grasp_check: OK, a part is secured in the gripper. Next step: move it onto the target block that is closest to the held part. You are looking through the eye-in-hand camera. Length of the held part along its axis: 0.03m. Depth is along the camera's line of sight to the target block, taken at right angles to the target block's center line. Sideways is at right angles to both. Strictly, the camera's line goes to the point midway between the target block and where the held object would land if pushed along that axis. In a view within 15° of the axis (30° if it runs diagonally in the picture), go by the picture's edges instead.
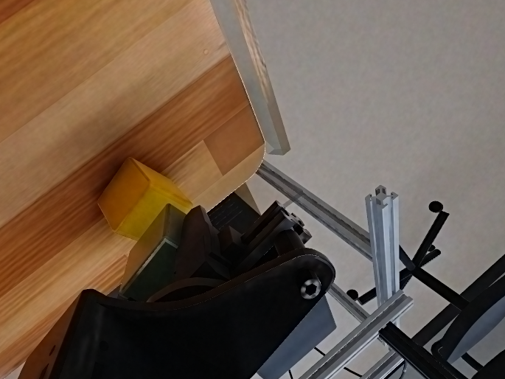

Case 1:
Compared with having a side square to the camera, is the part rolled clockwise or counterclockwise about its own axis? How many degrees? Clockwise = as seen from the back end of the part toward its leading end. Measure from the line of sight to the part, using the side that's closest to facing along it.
Clockwise, 34°
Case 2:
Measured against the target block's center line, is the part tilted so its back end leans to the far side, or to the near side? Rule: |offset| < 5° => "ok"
Near side
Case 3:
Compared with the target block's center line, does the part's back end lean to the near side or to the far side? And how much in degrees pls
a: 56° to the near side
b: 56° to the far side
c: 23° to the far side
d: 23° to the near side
d
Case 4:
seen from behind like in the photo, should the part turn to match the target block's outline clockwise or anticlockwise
clockwise
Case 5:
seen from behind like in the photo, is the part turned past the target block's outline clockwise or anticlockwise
anticlockwise
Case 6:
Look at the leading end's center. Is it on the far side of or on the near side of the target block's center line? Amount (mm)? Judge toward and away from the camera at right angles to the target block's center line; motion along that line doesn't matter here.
0 mm
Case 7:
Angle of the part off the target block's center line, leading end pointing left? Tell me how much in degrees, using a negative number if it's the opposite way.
-18
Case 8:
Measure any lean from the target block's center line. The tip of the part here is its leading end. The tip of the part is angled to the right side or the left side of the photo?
It is angled to the right side.
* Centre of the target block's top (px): [156, 219]
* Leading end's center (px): [176, 244]
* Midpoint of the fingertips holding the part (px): [180, 255]
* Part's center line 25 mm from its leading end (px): [175, 278]
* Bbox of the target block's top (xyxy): [114, 183, 195, 251]
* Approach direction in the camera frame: [-0.50, -0.52, 0.69]
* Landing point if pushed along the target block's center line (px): [157, 219]
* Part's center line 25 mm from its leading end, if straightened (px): [205, 283]
